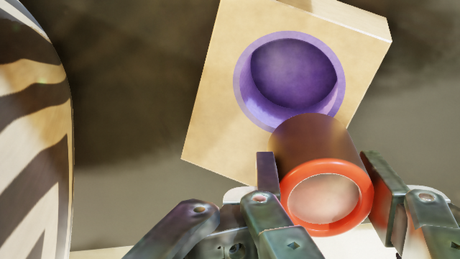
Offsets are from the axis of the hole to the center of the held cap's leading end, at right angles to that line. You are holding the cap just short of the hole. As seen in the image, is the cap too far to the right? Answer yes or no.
Yes
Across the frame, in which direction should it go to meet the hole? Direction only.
left
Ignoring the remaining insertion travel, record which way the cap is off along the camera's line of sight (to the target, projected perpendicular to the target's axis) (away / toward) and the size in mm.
Away, 25.7 mm
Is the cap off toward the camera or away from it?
away
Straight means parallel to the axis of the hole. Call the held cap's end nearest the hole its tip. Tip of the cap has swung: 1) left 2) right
1
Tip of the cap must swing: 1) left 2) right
2
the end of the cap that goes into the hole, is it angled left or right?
left
